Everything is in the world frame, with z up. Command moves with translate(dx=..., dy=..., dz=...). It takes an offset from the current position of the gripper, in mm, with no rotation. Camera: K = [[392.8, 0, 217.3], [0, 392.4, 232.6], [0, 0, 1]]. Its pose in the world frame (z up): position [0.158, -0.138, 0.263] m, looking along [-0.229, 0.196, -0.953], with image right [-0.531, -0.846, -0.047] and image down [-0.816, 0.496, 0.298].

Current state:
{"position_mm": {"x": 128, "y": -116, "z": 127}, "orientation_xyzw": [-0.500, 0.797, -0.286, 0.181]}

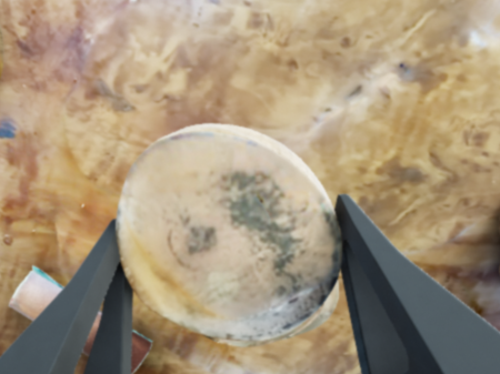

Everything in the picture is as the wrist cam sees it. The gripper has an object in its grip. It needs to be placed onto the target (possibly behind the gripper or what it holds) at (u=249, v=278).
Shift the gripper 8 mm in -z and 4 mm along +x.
translate(dx=4, dy=0, dz=-8)
